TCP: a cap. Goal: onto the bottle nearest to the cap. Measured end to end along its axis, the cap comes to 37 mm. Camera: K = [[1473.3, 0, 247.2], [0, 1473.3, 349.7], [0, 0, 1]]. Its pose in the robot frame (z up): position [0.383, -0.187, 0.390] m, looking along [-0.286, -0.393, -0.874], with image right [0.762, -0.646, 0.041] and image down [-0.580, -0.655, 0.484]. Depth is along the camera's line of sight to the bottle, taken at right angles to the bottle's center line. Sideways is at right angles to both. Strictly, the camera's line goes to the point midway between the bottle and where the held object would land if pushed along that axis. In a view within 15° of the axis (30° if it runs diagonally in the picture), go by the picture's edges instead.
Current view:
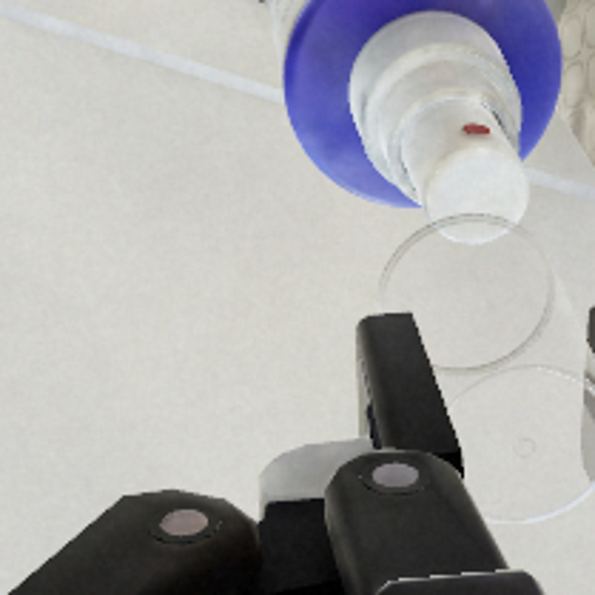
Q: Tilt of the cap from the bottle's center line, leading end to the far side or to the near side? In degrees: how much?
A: 1° to the far side
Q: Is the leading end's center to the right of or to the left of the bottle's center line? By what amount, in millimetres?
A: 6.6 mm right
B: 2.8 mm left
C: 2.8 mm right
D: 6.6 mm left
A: D
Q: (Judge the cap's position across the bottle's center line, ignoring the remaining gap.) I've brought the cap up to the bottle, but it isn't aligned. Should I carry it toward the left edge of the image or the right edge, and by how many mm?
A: The right edge, 6.6 mm
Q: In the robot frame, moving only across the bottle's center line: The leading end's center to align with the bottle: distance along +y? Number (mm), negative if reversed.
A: -5.2
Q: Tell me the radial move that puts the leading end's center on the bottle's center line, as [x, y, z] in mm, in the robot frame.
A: [5.4, -5.2, 0.0]
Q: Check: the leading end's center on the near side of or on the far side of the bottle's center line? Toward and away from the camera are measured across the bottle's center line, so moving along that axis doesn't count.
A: Near side
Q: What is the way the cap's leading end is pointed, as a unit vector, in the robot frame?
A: [-0.01, -0.01, -1.00]
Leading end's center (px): (466, 295)
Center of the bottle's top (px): (477, 197)
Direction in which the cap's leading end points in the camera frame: [-0.04, -0.47, 0.88]
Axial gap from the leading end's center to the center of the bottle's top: 33.2 mm
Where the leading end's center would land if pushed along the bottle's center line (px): (427, 194)
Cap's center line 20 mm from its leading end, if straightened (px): (495, 373)
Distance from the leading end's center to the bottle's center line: 7.5 mm
